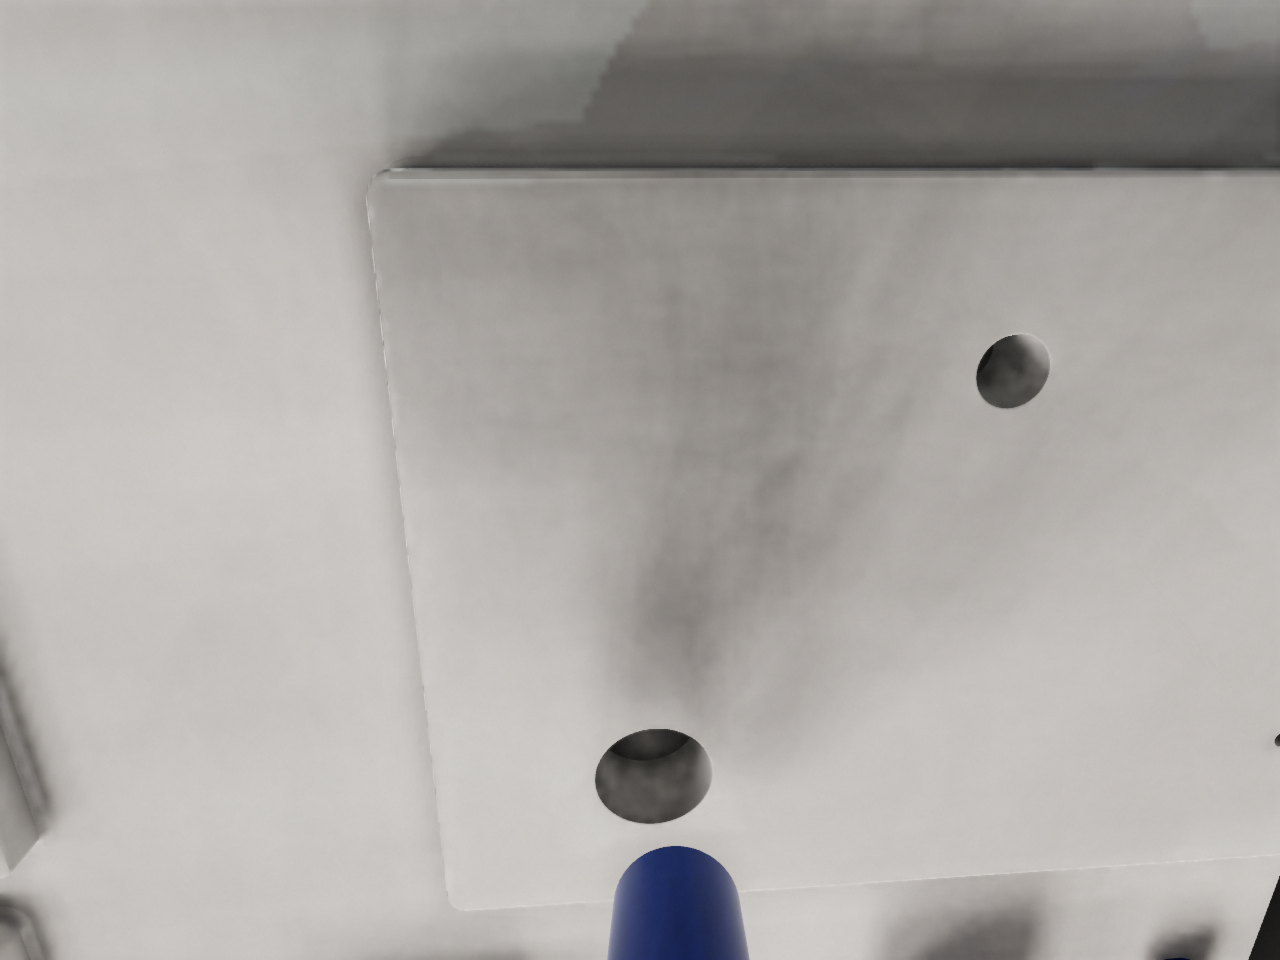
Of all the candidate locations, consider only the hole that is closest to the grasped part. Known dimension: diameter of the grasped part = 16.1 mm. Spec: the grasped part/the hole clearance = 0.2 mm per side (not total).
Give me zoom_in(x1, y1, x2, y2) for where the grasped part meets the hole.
zoom_in(510, 600, 870, 960)
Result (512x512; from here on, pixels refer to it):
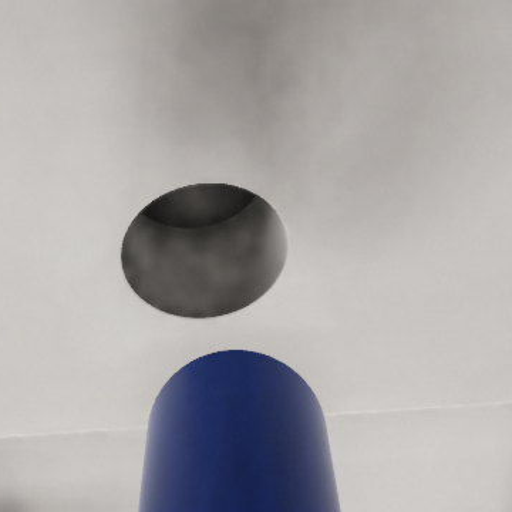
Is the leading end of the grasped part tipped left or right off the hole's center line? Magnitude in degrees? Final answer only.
right, 4°
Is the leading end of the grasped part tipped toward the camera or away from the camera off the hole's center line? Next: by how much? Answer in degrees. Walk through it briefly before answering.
If it were straight, the grasped part would be seen about 49° from end-on
It's seen about 30° from end-on
Its back end leans 49 - 30 = 19° toward the camera, so its leading end points away from the camera
Answer: away, 19°
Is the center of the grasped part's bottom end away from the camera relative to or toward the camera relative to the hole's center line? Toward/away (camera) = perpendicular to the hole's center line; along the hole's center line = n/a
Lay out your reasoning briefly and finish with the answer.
Leading end at (236, 435), hole at (205, 253)
Gap along the axis ≈ 16.4 mm
Pushed straight in, it lands at (217, 299)
Its miss has a component of 47.8 px away from the camera
Scale that way ≈ 7.74 px/mm
Offset = 47.8 / 7.74 = 6.2 mm
Answer: away
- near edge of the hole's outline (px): (195, 184)
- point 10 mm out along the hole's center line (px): (215, 328)
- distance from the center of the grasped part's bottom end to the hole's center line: 6.2 mm
